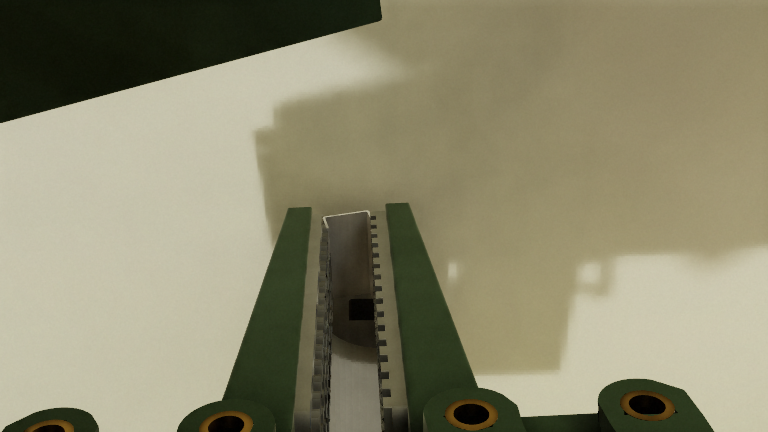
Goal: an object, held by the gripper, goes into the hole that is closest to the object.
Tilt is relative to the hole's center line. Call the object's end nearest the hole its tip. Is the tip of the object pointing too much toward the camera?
Yes
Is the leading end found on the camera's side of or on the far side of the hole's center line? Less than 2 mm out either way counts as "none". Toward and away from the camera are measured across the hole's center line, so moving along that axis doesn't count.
none
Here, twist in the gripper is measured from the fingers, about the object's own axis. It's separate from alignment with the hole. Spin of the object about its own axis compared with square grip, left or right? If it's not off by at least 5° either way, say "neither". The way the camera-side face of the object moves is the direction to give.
right
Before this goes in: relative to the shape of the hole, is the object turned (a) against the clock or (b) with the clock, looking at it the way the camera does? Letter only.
a
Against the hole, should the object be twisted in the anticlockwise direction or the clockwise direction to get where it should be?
clockwise
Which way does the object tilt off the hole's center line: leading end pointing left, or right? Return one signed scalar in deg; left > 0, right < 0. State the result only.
-2
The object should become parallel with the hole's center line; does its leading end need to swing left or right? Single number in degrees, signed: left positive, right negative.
2
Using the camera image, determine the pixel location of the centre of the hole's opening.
(376,309)
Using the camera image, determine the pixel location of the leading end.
(352,301)
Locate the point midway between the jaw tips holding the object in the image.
(351,266)
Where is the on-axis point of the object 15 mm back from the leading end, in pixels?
(349,238)
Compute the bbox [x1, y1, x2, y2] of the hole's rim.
[348, 298, 405, 320]
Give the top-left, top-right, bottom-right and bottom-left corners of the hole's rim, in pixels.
(348,298), (404,298), (405,319), (348,320)
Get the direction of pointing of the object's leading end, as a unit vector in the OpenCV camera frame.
[0.03, 0.87, 0.50]
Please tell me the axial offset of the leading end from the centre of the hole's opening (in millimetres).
1.7 mm
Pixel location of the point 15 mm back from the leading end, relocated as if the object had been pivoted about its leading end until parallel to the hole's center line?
(351,241)
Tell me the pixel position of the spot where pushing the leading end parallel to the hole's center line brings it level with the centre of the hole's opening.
(352,307)
